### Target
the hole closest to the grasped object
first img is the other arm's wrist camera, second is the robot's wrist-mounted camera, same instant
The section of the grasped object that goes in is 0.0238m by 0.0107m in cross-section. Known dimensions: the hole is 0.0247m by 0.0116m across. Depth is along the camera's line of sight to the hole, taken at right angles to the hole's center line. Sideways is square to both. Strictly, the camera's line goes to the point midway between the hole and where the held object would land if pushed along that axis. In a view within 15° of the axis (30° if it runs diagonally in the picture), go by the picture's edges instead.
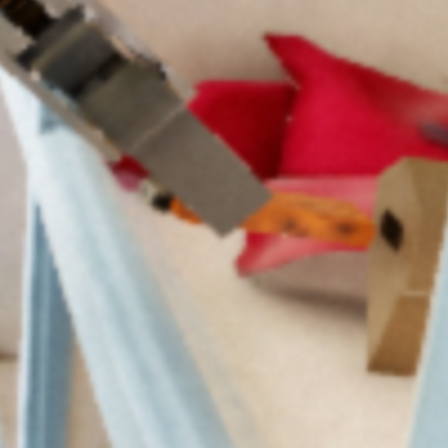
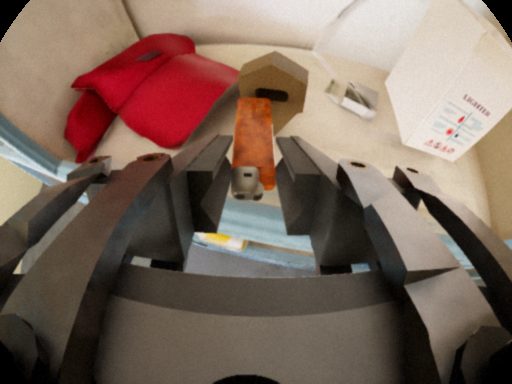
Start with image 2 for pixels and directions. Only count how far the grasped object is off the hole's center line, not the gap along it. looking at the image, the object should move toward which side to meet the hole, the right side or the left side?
the right side

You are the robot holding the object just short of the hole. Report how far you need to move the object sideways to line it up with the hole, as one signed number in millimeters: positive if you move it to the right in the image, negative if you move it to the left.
+10.7 mm

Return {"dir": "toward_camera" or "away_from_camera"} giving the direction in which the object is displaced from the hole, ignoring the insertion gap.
{"dir": "away_from_camera"}

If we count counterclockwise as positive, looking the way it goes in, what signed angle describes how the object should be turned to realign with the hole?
5.1°

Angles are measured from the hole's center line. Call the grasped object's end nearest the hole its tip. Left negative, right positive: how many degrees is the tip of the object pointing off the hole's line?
-10.5°

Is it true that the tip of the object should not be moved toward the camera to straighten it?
No
